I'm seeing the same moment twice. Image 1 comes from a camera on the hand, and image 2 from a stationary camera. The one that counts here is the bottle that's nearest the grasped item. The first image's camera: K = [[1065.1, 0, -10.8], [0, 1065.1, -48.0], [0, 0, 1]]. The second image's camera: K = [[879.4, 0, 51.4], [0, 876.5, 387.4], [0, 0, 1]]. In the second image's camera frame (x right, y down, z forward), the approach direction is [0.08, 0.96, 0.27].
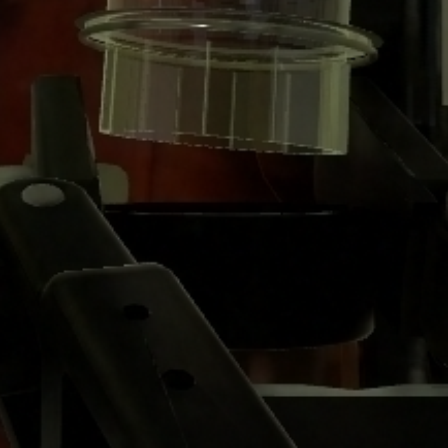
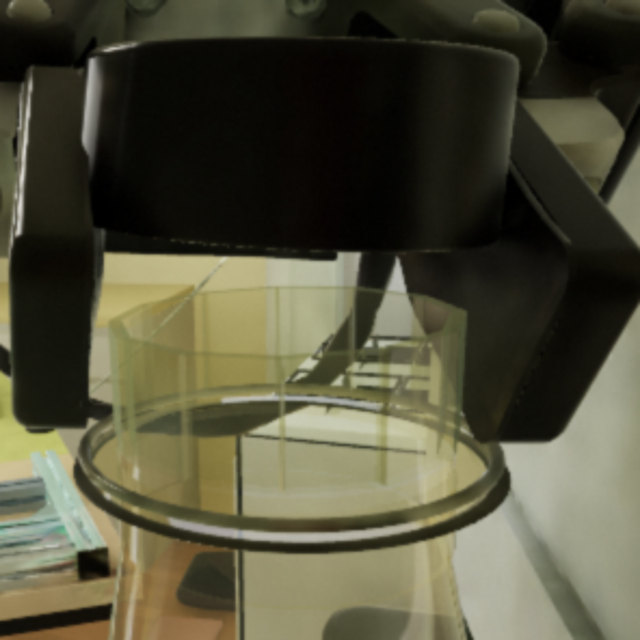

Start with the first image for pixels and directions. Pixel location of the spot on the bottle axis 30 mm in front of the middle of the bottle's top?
(205, 362)
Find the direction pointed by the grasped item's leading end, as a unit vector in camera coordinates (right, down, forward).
[0.00, -0.98, 0.19]
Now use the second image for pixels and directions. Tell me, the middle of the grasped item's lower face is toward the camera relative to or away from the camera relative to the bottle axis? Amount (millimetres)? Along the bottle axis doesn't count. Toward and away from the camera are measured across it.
away, 2 mm
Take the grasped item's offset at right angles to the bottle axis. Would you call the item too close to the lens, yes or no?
No
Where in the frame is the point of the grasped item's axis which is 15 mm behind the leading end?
(289, 67)
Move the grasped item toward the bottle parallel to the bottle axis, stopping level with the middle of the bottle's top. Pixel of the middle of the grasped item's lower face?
(274, 312)
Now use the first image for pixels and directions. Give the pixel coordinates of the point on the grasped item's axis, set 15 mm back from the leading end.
(222, 318)
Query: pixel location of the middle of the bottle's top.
(217, 142)
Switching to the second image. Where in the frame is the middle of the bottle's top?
(277, 315)
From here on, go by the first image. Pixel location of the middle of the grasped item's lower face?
(217, 206)
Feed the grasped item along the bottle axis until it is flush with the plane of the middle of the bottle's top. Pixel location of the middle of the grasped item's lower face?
(221, 142)
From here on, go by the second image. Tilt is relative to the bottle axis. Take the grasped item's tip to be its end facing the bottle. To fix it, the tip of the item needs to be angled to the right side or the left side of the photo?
It needs to be angled to the right side.
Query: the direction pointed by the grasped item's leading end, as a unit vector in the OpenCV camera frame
[-0.02, 0.96, 0.29]
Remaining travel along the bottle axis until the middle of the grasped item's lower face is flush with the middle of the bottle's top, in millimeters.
9 mm
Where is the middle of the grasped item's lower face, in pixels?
(274, 225)
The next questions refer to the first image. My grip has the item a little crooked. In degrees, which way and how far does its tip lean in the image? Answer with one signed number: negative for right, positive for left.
5°
